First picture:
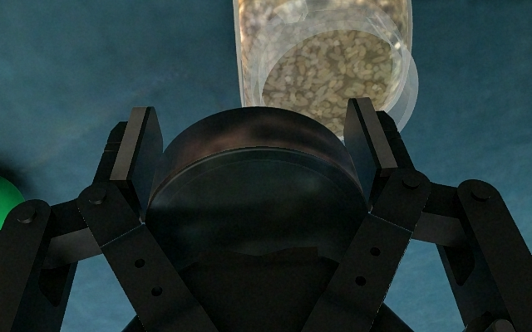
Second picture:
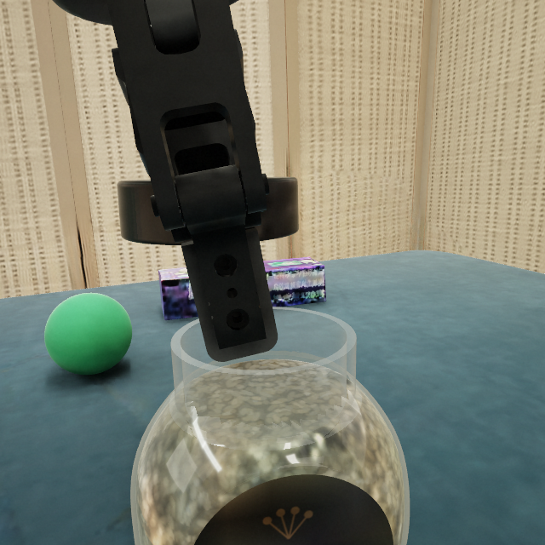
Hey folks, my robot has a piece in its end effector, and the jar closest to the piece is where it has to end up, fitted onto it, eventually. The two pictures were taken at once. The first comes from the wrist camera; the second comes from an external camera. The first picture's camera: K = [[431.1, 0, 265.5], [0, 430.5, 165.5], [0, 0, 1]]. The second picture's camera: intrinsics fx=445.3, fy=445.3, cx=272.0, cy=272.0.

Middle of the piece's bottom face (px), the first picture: (255, 192)
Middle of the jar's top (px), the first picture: (335, 102)
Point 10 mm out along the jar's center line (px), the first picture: (340, 116)
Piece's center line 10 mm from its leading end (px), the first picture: (257, 214)
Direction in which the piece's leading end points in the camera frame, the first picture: [-0.06, -0.61, 0.79]
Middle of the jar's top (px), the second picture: (264, 334)
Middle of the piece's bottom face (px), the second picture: (212, 232)
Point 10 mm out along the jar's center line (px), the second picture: (263, 305)
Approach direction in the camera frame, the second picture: [0.03, 0.97, 0.22]
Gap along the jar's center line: 31 mm
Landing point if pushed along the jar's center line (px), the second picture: (216, 309)
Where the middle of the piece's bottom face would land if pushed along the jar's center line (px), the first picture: (252, 139)
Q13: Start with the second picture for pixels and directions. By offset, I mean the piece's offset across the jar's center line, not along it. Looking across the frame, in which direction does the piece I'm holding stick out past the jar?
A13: To the left.
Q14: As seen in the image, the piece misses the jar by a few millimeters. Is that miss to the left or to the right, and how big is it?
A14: To the left, 17 mm
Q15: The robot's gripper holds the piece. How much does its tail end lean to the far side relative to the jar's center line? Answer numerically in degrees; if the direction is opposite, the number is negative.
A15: 0
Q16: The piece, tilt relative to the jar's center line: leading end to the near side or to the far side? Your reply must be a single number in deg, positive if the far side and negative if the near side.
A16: 0
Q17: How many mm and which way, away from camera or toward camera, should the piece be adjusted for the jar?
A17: 30 mm toward the camera.
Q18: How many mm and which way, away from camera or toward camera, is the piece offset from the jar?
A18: 30 mm away from the camera.
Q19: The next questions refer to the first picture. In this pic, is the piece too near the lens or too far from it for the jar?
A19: Too far
